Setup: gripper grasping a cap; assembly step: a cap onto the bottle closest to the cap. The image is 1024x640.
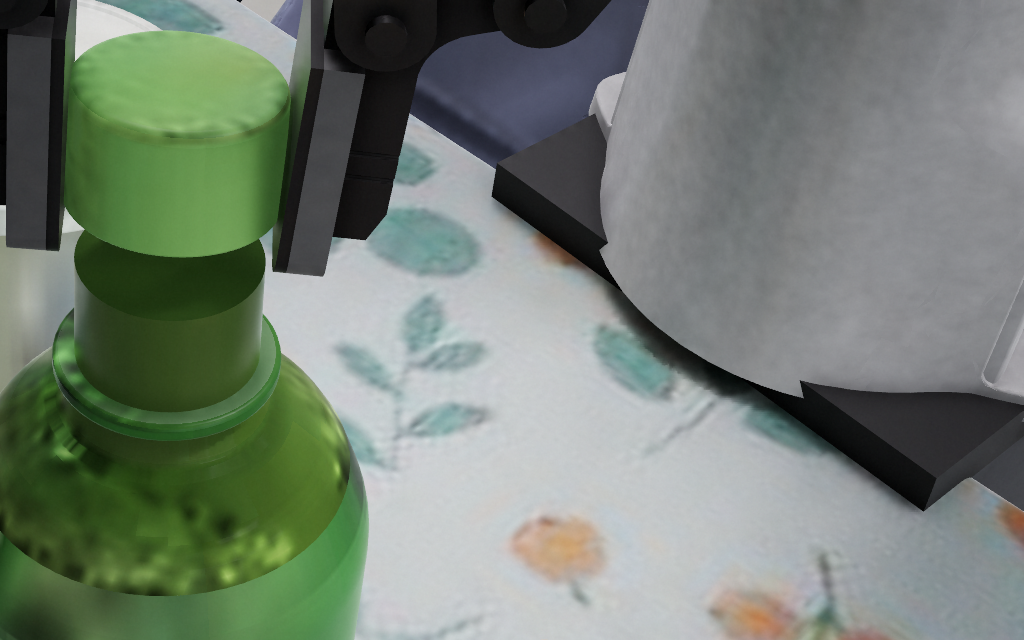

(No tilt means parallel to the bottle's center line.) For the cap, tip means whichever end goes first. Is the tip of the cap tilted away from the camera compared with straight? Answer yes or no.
no
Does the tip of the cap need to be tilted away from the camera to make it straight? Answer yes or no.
yes
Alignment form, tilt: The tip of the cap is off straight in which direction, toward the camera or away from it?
The tip is off straight by 6° toward the camera.
